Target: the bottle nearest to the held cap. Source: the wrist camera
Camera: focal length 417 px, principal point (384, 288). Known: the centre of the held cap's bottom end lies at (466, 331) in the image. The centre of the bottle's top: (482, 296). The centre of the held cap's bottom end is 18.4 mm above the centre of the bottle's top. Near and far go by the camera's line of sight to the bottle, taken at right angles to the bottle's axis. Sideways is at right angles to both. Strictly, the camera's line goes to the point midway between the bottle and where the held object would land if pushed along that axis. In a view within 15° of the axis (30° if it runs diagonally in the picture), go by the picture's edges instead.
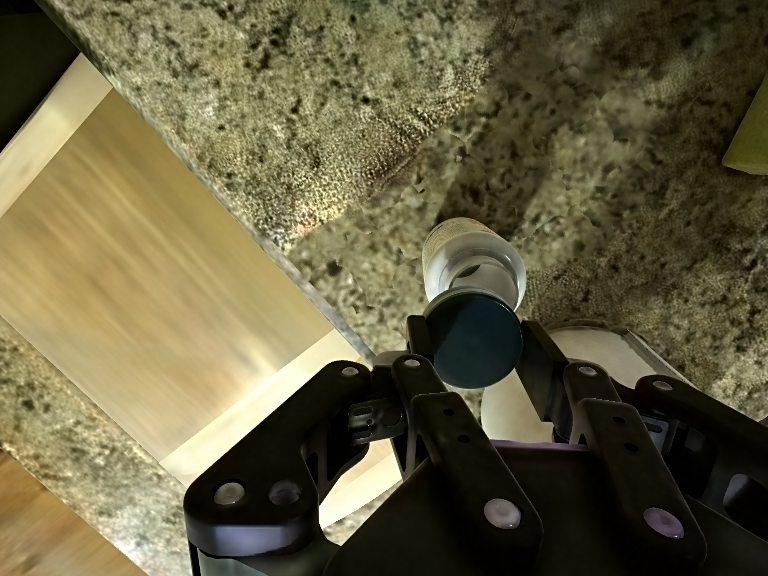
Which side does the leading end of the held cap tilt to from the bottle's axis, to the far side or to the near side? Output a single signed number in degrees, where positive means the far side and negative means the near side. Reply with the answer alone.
-1
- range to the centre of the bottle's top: 19.2 cm
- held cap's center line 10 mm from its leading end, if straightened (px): (469, 340)
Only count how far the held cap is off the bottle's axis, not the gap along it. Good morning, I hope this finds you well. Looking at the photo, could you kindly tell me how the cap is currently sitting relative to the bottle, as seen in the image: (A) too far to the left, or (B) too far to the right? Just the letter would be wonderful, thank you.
A
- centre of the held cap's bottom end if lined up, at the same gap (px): (489, 308)
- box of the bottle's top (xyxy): [447, 261, 518, 329]
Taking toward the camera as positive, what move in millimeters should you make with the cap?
5 mm
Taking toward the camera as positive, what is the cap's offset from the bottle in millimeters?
-5 mm
